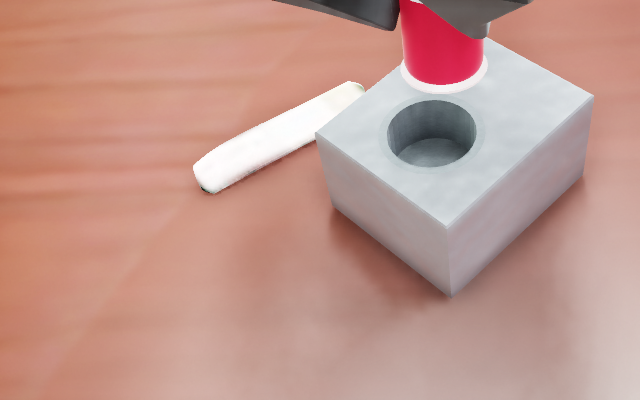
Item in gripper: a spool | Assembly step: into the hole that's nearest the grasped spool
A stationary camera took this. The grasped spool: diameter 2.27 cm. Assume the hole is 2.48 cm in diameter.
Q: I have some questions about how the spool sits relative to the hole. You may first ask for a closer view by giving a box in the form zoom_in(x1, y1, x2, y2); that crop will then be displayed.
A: zoom_in(300, 0, 580, 280)
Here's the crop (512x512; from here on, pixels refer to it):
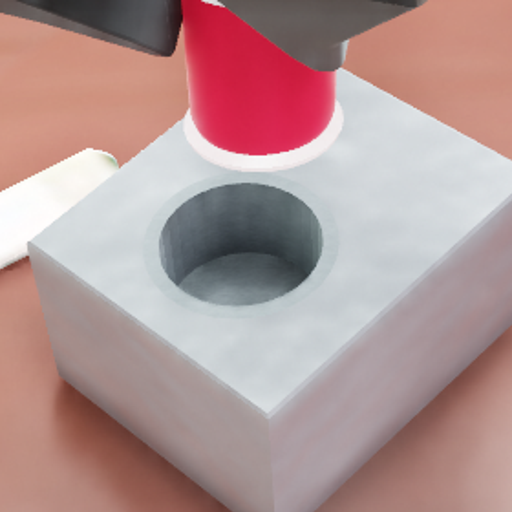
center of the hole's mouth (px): [240, 242]
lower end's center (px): [262, 125]
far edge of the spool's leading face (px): [259, 80]
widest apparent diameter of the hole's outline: 165 px
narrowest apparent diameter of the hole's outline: 122 px
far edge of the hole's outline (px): [236, 183]
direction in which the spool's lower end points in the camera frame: [0.13, 0.72, 0.69]
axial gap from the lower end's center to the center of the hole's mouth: 18.3 mm
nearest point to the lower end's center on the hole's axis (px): [233, 157]
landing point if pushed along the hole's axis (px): [267, 211]
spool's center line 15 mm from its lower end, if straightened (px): [258, 46]

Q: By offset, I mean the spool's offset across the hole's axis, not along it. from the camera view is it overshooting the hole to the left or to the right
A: to the right

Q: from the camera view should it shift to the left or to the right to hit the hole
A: to the left

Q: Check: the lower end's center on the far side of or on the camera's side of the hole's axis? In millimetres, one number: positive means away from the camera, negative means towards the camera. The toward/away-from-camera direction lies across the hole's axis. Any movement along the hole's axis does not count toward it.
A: 6.0

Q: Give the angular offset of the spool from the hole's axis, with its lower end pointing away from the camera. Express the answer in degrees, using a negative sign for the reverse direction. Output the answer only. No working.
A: -9

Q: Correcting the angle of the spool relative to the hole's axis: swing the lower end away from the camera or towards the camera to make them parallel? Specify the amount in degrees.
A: away, 9°

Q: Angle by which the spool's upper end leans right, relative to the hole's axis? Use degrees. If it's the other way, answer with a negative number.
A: 1
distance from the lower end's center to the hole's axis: 7.5 mm
